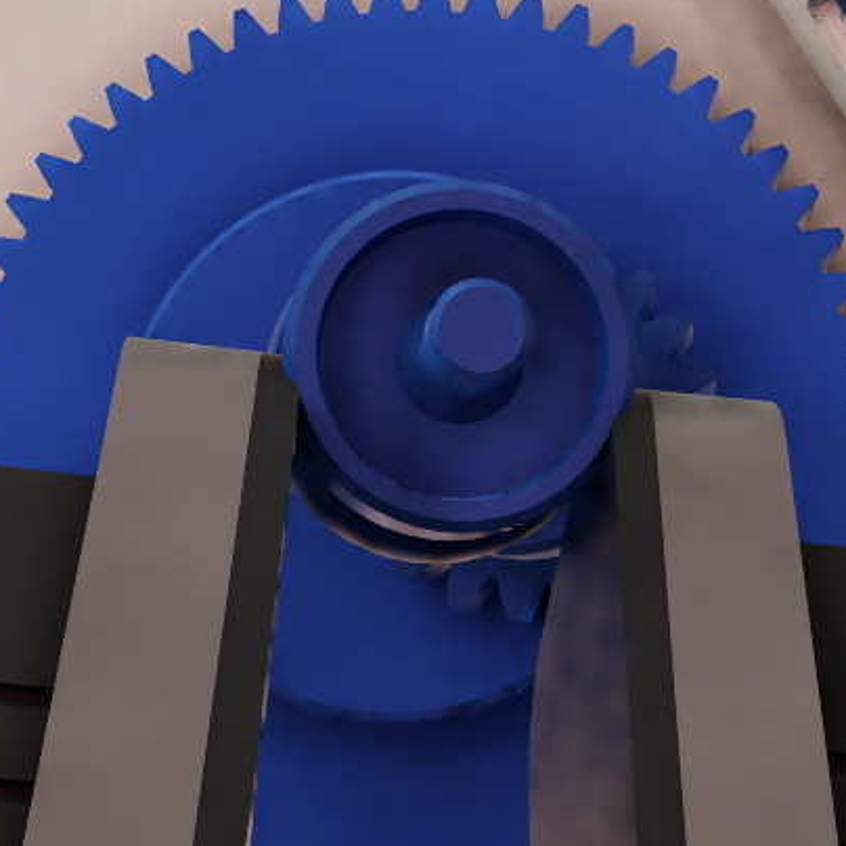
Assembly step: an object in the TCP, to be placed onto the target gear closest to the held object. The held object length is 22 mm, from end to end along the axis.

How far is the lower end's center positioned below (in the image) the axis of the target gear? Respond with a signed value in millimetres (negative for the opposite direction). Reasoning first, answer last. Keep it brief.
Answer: Lower end at (432,396), target gear at (513,407)
Gap along the axis ≈ 22.4 mm
Pushed straight on, it lands at (472,436)
Its miss has a component of 28.7 px toward the bottom of the picture
Scale that way ≈ 19.29 px/mm
Offset = 28.7 / 19.29 = 1.5 mm
=> 1.5
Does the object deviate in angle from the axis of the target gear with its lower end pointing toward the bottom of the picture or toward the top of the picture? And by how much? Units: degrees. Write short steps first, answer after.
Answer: Lower end at (432,396)
20 mm back along its center line: (475,337)
If it were straight, that would be at (379,344)
The difference has a component of 7.9 px toward the top of the picture
At about 28.46 px/mm, that's 7.9 / 28.46 = 0.3 mm
Its top leans asin(0.3 / 20) = 1° that way, so its lower end points toward the bottom of the picture
=> 1° down
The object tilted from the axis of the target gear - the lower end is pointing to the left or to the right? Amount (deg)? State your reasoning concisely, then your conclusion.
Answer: Lower end at (432,396)
20 mm back along its center line: (475,337)
If it were straight, that would be at (379,344)
The difference has a component of 95.7 px to the right
At about 28.55 px/mm, that's 95.7 / 28.55 = 3.4 mm
Its top leans asin(3.4 / 20) = 10° that way, so its lower end points to the left
=> 10° left
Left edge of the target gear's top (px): (365,407)
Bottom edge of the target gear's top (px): (513,555)
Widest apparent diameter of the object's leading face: 336 px
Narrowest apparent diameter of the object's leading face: 330 px
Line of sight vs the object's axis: 7°
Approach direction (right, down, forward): [0.02, 0.06, 1.00]
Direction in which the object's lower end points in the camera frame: [-0.15, 0.07, 0.99]
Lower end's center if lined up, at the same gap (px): (482,361)
